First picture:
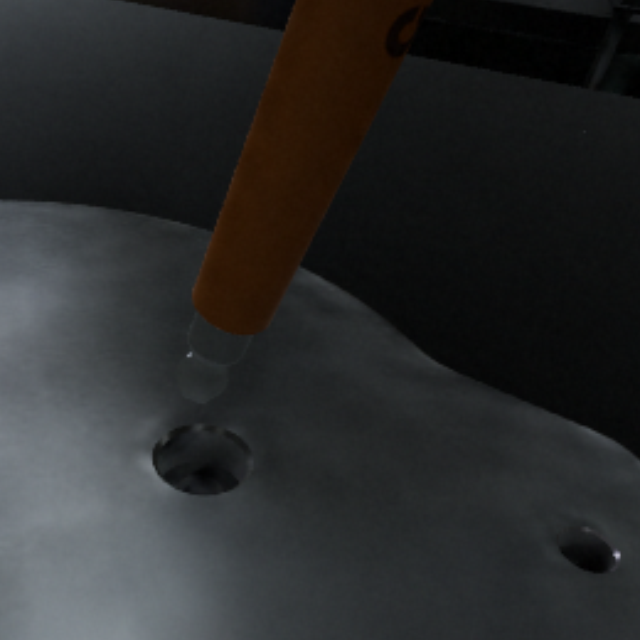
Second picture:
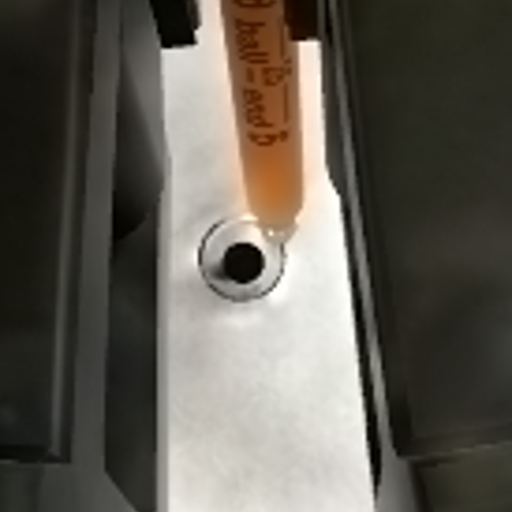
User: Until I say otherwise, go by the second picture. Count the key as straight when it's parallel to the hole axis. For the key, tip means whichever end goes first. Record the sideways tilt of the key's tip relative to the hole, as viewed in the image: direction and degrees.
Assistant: Right, 2°
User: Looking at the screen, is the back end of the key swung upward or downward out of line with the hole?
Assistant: upward
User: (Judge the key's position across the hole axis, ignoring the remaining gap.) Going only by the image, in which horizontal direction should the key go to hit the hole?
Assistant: Leftward
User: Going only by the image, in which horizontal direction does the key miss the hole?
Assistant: Rightward
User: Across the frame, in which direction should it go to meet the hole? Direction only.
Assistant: left
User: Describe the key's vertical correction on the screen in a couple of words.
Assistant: Move it down
